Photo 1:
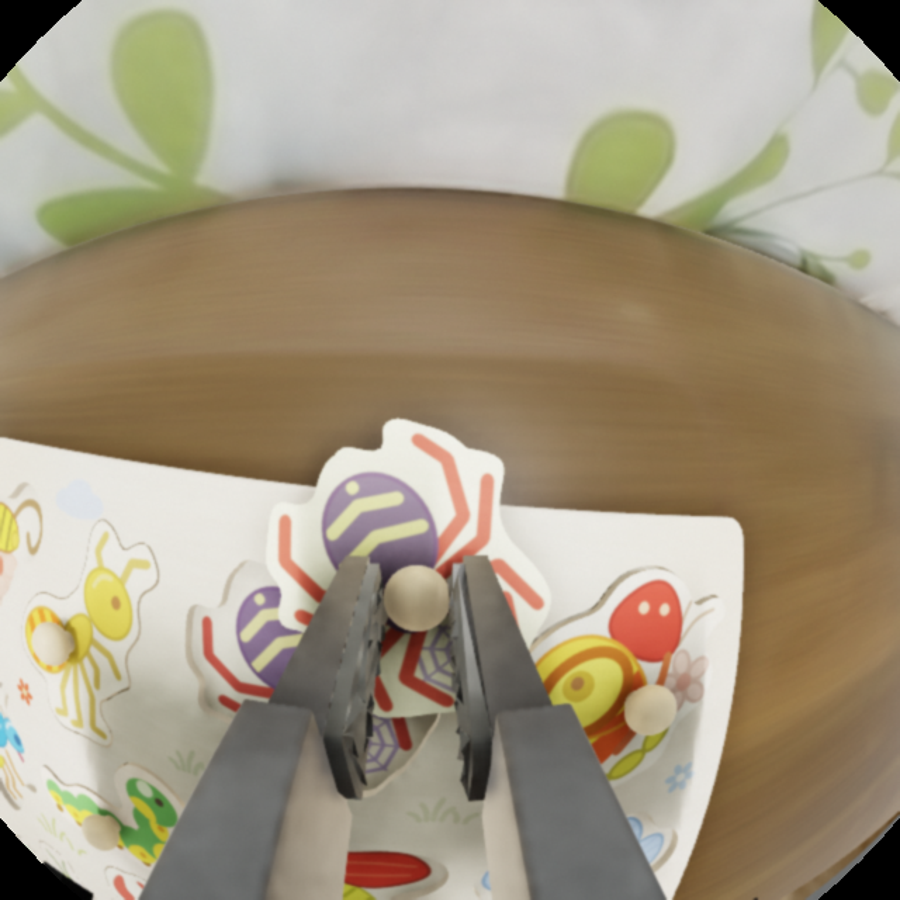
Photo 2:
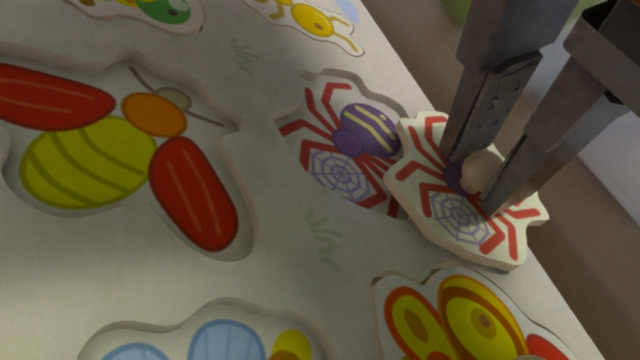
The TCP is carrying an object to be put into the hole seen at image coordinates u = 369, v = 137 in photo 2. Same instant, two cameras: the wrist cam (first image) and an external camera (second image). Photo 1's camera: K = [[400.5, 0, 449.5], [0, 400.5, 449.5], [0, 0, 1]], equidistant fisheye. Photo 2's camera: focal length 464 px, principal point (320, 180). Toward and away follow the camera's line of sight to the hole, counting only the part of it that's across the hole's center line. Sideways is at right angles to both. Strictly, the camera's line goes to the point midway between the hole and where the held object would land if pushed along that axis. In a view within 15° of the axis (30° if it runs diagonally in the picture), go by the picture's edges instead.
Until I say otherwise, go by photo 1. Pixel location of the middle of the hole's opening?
(305, 680)
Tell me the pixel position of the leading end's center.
(410, 573)
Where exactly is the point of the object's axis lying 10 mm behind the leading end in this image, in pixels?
(407, 578)
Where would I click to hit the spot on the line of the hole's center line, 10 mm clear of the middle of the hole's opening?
(292, 694)
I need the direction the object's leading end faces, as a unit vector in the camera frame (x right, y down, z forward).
[-0.05, 0.21, 0.98]
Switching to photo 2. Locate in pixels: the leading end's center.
(465, 186)
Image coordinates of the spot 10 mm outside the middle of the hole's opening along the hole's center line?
(387, 115)
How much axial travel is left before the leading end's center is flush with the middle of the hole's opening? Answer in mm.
2 mm
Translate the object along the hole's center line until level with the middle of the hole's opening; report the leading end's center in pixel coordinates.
(460, 190)
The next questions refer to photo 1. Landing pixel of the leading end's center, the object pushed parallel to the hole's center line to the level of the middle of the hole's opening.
(410, 572)
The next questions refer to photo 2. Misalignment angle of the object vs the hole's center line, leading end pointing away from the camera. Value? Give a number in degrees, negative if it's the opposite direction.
3
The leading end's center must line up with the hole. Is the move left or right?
left
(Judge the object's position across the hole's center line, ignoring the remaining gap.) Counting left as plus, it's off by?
-33 mm
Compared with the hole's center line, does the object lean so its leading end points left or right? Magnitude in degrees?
3 deg right
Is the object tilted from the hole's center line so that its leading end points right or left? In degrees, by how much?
3 deg right
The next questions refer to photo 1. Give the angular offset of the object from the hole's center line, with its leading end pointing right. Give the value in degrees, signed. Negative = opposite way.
1
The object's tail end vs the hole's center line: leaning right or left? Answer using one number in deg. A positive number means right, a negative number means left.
-1
